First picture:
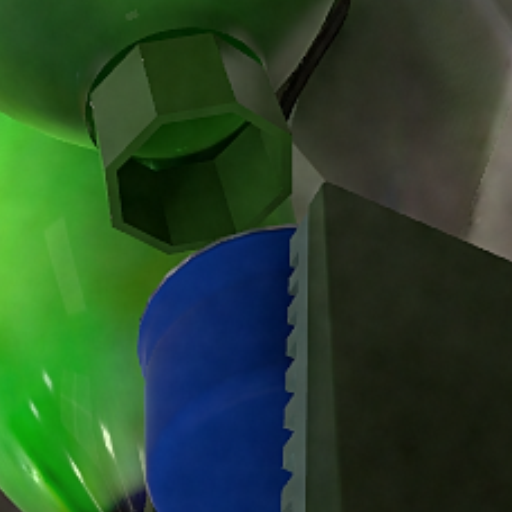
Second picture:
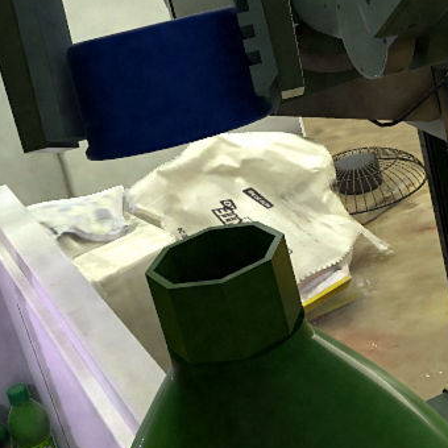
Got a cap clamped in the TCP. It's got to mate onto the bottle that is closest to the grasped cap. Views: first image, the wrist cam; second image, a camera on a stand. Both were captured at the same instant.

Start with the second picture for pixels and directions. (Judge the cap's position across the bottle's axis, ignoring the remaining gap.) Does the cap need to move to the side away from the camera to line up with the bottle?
Yes
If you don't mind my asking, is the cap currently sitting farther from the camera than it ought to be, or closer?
closer
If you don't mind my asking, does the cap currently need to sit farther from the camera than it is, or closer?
farther
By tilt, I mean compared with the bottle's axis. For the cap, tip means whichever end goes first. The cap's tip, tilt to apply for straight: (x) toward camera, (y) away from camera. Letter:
y
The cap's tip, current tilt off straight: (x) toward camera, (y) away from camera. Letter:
x
